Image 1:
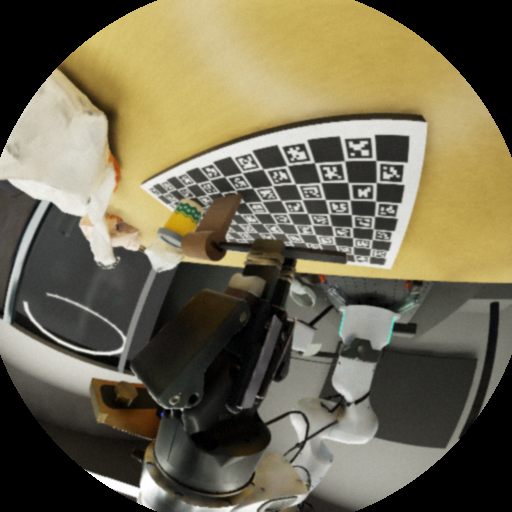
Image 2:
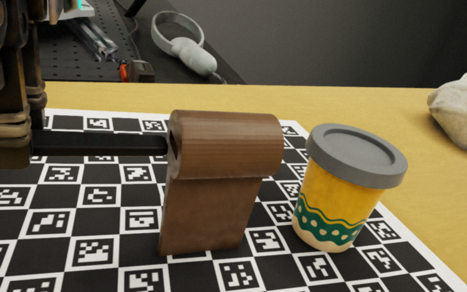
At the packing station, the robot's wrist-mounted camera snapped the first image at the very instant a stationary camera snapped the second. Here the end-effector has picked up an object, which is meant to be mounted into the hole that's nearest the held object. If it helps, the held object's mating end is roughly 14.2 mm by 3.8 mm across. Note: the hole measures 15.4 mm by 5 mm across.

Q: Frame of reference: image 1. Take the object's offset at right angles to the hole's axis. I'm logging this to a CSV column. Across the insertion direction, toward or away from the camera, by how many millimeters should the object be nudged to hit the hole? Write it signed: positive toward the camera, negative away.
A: 4.9
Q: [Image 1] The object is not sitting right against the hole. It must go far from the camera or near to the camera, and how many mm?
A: Near to the camera, by 4.9 mm.
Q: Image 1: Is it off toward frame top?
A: Yes
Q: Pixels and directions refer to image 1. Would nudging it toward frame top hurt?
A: Yes
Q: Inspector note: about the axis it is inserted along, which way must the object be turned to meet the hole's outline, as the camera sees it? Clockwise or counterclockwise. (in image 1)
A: clockwise
